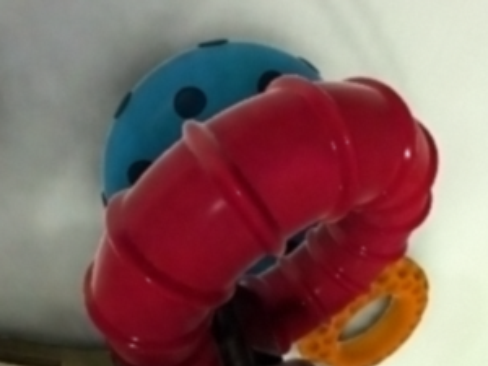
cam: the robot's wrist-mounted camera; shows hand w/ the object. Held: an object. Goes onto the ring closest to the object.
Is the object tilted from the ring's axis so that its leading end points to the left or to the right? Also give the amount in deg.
13° left

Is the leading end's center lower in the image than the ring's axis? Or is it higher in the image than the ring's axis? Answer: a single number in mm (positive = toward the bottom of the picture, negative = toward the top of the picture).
-3.9

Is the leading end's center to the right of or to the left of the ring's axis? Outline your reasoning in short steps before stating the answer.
Leading end at (250, 216), ring at (247, 188)
Gap along the axis ≈ 25.7 mm
Pushed straight on, it lands at (225, 180)
Its miss has a component of 22.4 px to the left
Scale that way ≈ 2.87 px/mm
Offset = 22.4 / 2.87 = 7.8 mm
Answer: Left

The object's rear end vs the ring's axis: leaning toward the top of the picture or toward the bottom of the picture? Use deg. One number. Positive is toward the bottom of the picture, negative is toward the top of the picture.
19

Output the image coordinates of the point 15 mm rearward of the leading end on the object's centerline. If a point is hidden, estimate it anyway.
(280, 256)

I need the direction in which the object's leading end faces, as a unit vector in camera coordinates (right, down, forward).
[-0.44, -0.61, 0.66]

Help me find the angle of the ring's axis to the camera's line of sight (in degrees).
31

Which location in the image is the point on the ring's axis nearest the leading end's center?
(276, 224)
